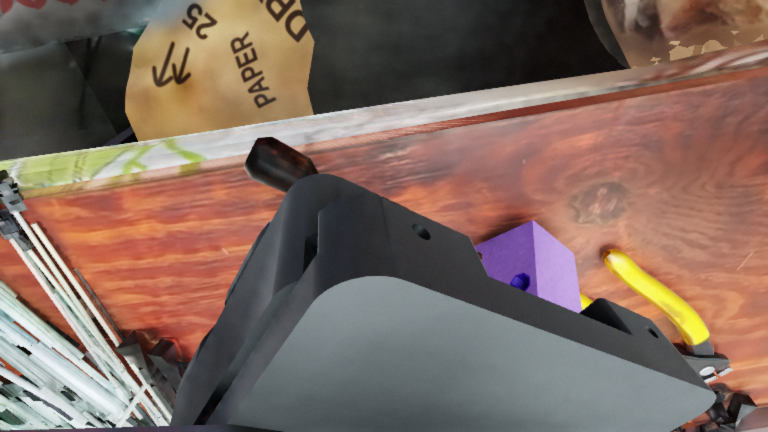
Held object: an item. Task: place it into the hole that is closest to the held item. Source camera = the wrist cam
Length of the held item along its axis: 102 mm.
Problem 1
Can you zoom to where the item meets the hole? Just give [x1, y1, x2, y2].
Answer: [450, 230, 550, 330]
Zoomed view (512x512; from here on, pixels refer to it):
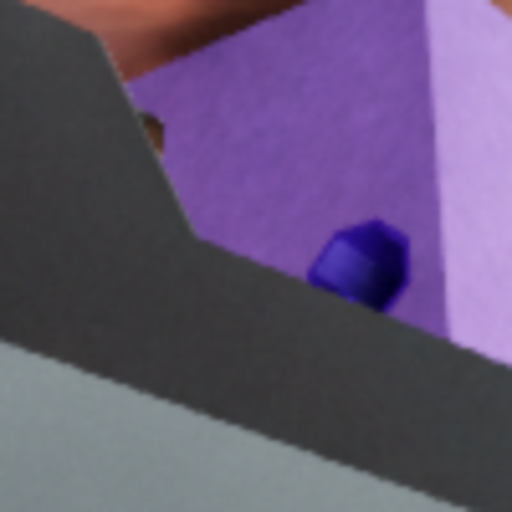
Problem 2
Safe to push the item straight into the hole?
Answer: No. Swing the item's tail end 8° toward the top of the picture and 5° nearer to the camera, pivoting on its leading end. Move the item 2 mm toward the top of the picture. Then push it straight in.
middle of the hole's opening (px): (358, 276)
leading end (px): (136, 154)
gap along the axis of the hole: 28 mm
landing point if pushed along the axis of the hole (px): (344, 297)
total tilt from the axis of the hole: 9°
